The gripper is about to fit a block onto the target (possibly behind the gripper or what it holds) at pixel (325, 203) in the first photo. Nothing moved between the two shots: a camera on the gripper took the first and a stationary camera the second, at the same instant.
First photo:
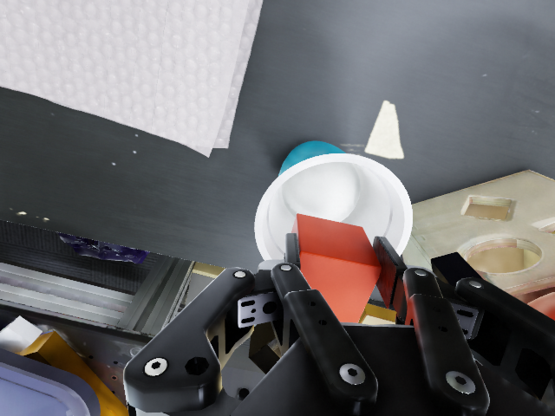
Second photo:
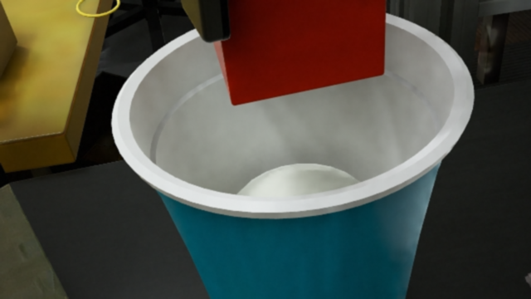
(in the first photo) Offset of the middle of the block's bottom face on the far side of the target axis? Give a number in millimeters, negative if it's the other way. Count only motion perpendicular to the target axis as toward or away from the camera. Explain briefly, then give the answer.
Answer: The first photo: leading end at (320, 248), target at (325, 203)
The second photo: leading end at (291, 54), target at (298, 188)
Let g be the gap along the axis, d the offset away from the first photo's camera, and s the offset to the right in the first photo
s ≈ -11.5 mm
In the first photo it looks 26.9 mm out along the axis: 0.43 g + 0.9 d + 0.05 s = 26.9
In the second photo it looks 40.9 mm out along the axis: 0.73 g + 0.52 d - 0.44 s = 40.9
Solving: g = 41.5 mm, d = 10.7 mm
=> 10.7

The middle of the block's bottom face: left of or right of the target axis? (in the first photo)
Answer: Left

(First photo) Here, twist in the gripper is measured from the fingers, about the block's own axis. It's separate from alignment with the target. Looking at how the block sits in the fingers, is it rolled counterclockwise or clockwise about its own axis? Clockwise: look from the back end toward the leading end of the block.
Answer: Clockwise

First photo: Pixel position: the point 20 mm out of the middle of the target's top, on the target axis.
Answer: (329, 215)

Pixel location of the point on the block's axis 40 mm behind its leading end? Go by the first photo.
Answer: (328, 288)

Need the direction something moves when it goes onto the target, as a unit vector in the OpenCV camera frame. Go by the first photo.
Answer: [0.01, -0.42, 0.91]

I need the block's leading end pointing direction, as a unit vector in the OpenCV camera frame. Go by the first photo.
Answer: [0.02, -0.43, 0.90]

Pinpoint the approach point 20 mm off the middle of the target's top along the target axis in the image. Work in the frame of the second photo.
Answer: (293, 141)

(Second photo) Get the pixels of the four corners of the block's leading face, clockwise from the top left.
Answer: (210, 36), (338, 11), (385, 76), (232, 107)

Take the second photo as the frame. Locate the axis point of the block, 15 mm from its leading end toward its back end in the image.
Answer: (286, 8)

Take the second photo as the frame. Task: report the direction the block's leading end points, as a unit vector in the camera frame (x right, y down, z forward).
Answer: [0.11, 0.78, 0.62]

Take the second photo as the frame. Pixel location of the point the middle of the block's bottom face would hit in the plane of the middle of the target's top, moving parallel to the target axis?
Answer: (301, 157)

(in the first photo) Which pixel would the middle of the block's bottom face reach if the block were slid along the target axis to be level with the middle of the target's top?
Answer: (314, 219)
